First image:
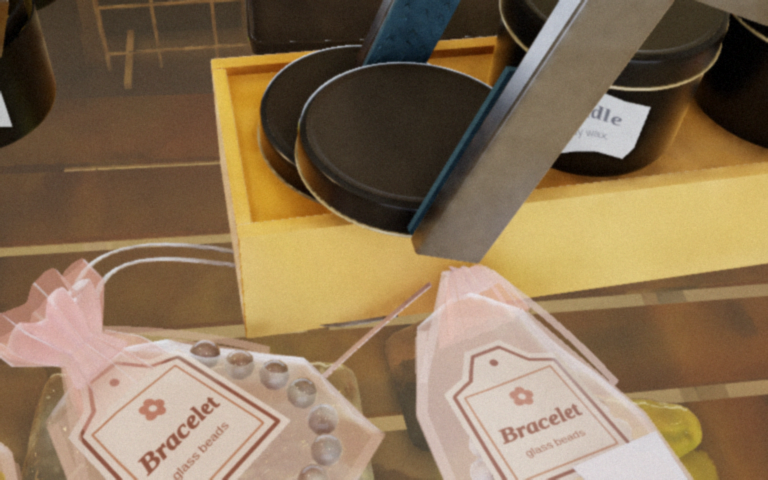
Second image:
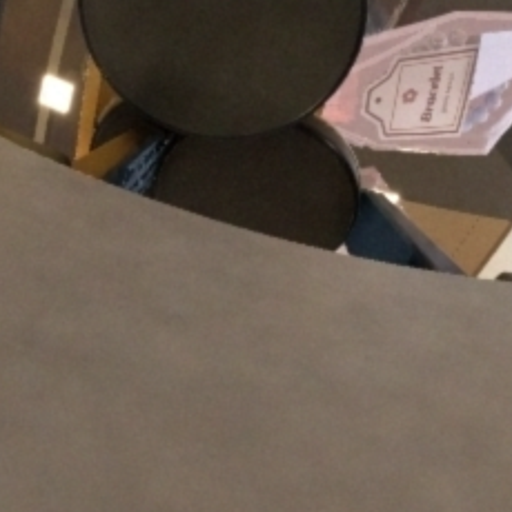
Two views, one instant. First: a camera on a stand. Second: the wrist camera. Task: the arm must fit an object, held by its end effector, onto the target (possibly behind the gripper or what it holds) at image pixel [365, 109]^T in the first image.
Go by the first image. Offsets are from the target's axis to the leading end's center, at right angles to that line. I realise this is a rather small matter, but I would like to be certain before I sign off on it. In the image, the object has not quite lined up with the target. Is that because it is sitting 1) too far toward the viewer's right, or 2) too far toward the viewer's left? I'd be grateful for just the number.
1

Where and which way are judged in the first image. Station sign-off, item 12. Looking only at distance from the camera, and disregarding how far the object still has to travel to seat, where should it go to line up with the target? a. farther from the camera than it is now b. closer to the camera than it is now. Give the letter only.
a

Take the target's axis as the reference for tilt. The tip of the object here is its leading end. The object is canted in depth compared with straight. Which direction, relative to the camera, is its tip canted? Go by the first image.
Toward the camera
